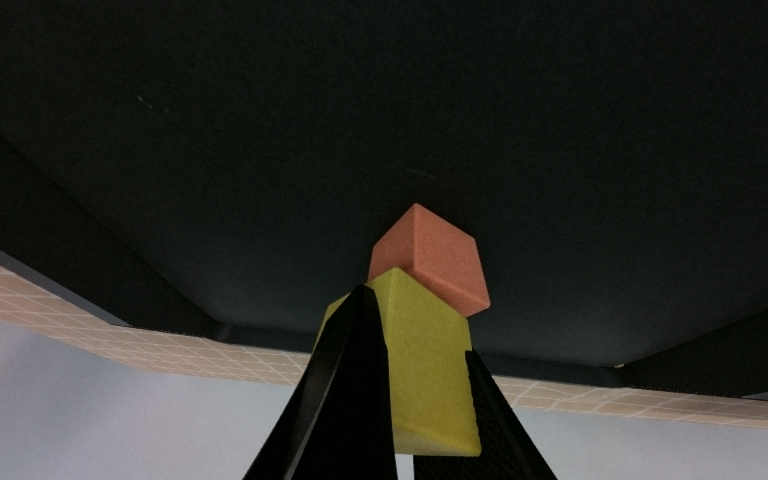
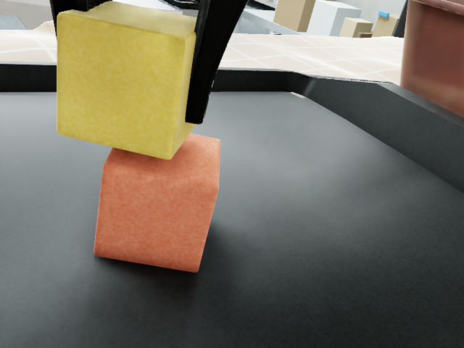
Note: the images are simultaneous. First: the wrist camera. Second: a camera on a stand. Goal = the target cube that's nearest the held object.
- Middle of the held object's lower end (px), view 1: [395, 310]
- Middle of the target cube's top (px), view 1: [422, 308]
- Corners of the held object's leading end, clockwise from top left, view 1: [327, 304], [396, 262], [468, 317], [395, 342]
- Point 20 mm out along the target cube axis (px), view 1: [423, 366]
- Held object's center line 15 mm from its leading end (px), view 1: [391, 355]
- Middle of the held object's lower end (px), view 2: [133, 128]
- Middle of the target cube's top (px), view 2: [168, 149]
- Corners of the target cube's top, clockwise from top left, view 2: [125, 118], [221, 137], [219, 186], [102, 164]
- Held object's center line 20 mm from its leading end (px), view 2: [138, 66]
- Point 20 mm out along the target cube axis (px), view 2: [178, 91]
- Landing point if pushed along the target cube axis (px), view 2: [132, 143]
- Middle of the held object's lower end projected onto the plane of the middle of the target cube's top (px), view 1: [396, 297]
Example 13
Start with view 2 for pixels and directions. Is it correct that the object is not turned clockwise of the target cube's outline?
No
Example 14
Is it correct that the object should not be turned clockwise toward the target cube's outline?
Yes
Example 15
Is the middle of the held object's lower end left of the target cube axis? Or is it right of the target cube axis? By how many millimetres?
11.7 mm left
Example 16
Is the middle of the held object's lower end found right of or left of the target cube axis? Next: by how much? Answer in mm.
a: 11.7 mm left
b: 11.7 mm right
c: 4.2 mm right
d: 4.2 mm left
a
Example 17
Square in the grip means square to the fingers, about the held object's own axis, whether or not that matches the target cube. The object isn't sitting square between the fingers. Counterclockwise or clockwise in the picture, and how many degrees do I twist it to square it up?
Counterclockwise, 9°
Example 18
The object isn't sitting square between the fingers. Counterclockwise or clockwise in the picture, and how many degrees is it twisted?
Clockwise, 9°
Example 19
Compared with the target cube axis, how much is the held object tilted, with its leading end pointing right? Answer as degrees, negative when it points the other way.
3
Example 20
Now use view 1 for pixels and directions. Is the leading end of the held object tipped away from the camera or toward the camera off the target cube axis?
Away
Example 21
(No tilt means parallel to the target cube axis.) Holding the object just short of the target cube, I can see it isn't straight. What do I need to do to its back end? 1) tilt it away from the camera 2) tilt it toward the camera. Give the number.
1
